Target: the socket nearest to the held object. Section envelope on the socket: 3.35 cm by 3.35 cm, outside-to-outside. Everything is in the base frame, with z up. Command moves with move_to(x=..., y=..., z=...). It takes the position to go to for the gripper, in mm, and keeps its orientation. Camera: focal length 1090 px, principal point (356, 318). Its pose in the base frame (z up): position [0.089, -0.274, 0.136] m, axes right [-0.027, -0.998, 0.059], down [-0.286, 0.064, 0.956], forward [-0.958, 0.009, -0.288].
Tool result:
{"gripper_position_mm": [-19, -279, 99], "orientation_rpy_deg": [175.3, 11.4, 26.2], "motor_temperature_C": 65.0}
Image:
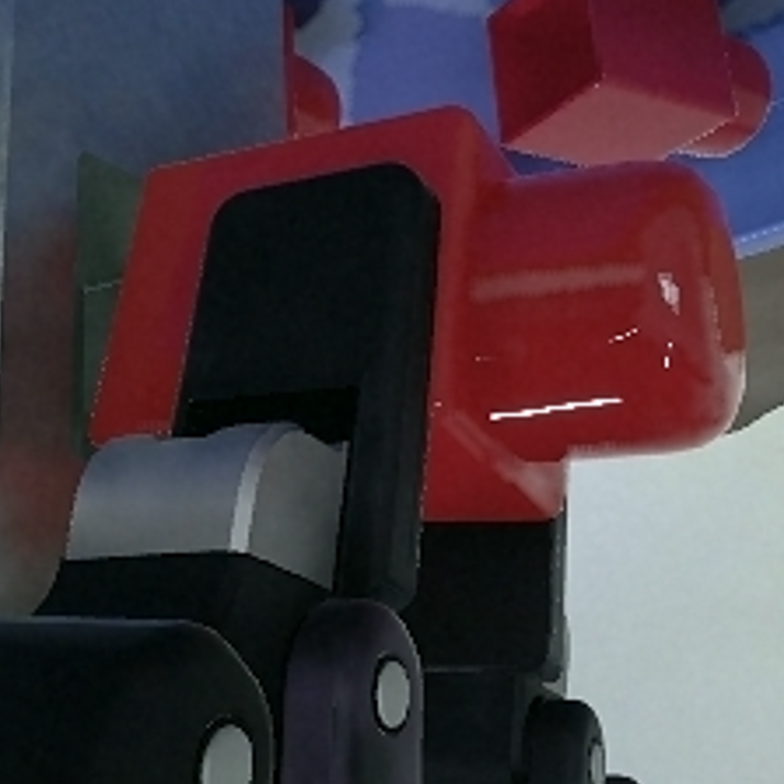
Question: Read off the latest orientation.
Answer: [175.3, 11.4, 26.2]
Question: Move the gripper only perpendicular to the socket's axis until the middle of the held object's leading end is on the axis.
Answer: move_to(x=-18, y=-279, z=96)
